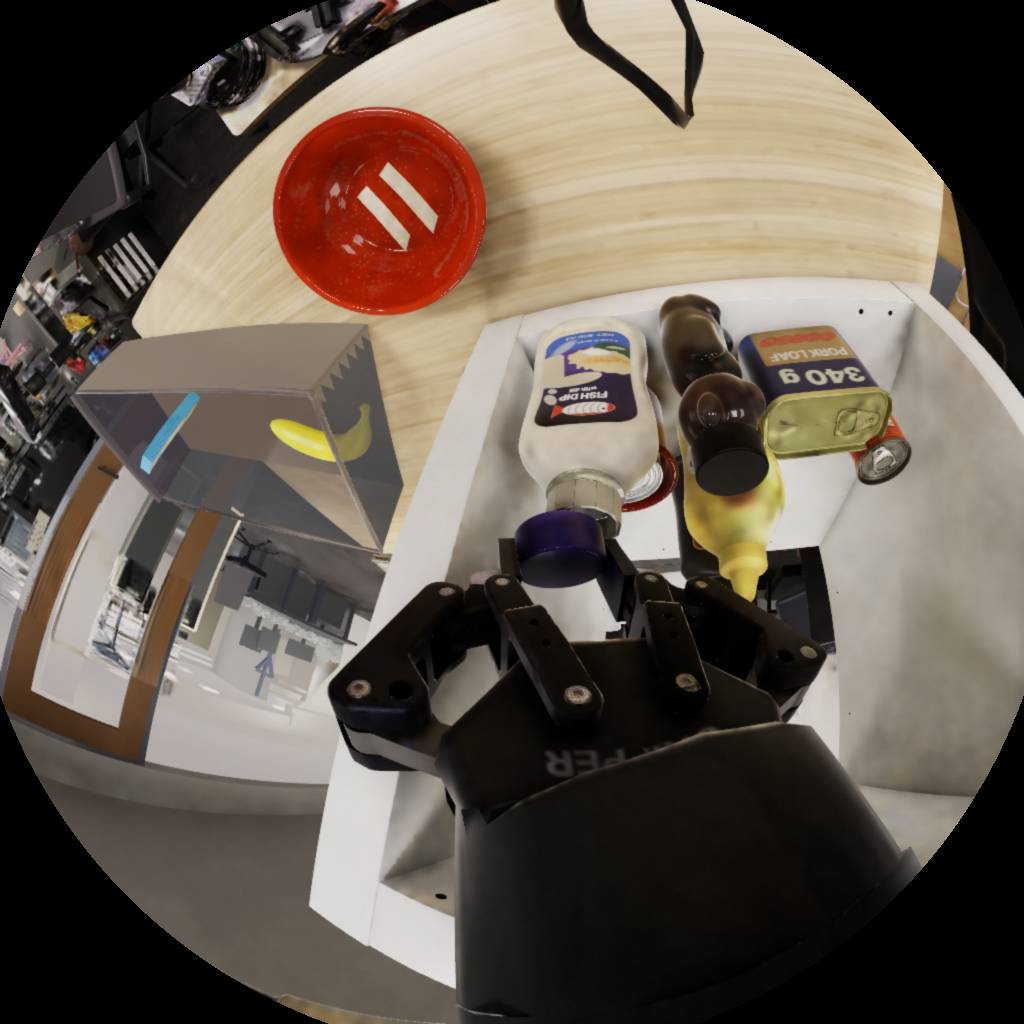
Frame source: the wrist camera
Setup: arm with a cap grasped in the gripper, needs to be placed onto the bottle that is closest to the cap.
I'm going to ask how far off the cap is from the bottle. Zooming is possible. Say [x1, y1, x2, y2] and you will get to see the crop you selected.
[450, 430, 690, 670]
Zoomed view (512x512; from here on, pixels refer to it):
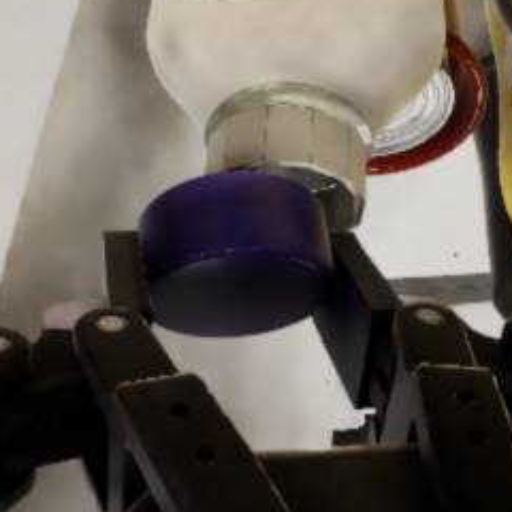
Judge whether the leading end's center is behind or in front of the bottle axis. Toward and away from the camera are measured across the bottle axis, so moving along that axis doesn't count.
In front
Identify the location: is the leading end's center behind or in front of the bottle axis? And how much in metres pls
In front, 0.0028 m
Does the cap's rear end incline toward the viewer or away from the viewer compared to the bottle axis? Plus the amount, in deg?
Toward, 1°
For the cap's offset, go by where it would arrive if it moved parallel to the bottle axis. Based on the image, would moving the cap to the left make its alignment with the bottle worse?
Yes
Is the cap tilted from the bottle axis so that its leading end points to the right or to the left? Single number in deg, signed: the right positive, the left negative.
-11
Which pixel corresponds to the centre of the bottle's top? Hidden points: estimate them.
[283, 207]
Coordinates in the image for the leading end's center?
[229, 225]
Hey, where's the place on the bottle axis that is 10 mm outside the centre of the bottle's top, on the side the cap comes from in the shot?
[279, 247]
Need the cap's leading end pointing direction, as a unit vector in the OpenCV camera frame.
[-0.03, -0.83, 0.56]
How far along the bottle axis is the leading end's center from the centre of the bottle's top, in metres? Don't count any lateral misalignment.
0.0072 m
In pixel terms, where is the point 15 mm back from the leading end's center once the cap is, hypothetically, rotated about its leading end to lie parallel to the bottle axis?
[221, 289]
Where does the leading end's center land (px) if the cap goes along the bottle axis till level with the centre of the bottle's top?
[232, 196]
